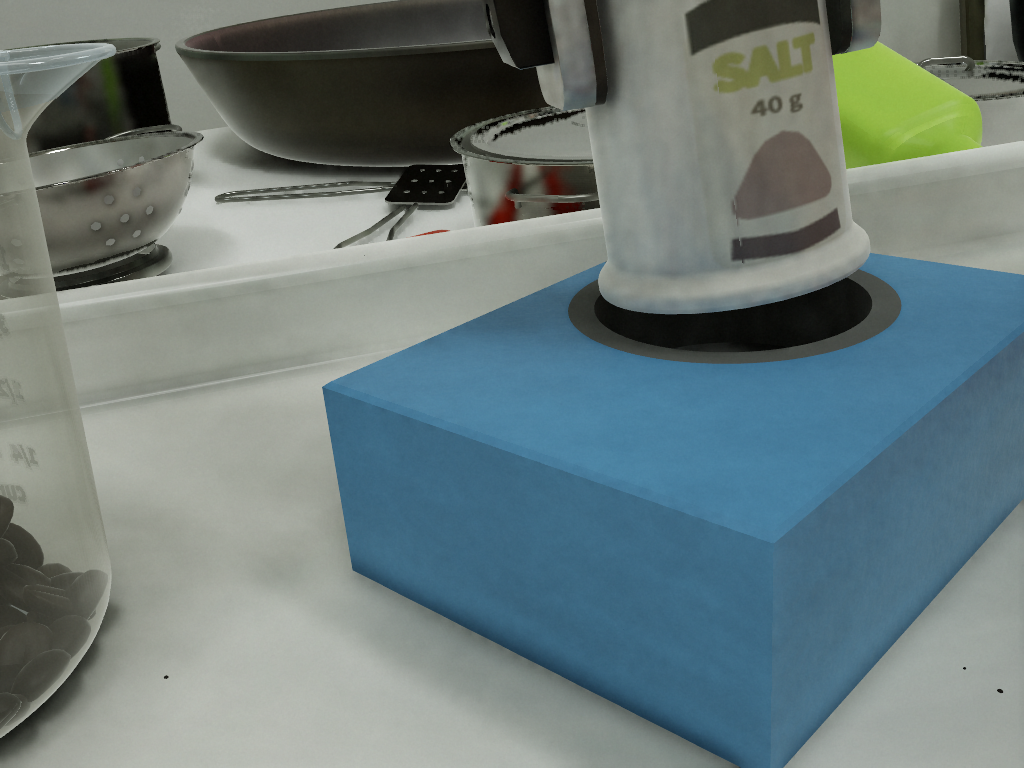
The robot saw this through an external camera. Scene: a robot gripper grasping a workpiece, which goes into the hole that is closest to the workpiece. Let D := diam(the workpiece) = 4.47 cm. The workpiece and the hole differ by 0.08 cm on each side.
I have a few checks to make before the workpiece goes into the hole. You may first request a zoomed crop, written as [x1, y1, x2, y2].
[424, 0, 1024, 600]
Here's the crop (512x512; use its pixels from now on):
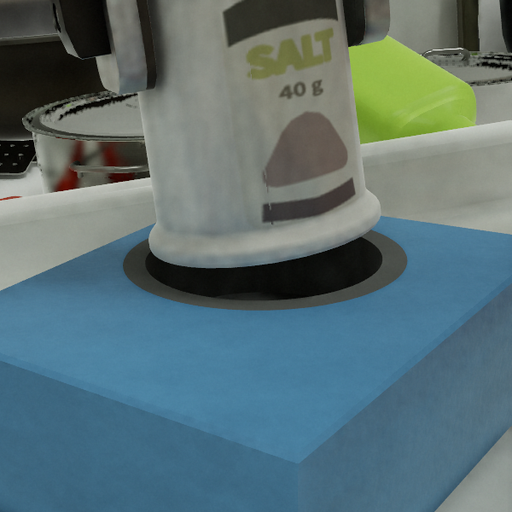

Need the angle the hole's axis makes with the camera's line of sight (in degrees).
70

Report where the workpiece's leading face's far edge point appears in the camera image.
(263, 205)

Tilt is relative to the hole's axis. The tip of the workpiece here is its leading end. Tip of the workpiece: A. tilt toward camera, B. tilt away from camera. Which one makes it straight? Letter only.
B

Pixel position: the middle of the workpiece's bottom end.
(262, 232)

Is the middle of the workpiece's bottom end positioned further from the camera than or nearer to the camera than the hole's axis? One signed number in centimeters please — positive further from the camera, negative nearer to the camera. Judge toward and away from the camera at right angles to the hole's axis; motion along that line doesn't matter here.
-0.06

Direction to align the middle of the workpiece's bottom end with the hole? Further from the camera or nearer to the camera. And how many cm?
0.06 cm further

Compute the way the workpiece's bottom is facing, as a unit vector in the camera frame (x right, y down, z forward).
[0.20, 0.92, 0.33]

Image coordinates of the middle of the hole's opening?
(260, 256)

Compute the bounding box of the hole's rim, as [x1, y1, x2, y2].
[145, 221, 381, 300]

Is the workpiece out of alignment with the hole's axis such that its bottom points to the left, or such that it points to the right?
Right

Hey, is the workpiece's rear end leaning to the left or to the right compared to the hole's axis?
Left

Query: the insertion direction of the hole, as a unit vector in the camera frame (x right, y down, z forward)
[0.08, 0.91, 0.40]

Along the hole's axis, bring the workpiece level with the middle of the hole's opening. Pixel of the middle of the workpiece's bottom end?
(262, 257)

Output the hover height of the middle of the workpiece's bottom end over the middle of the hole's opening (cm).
0.53
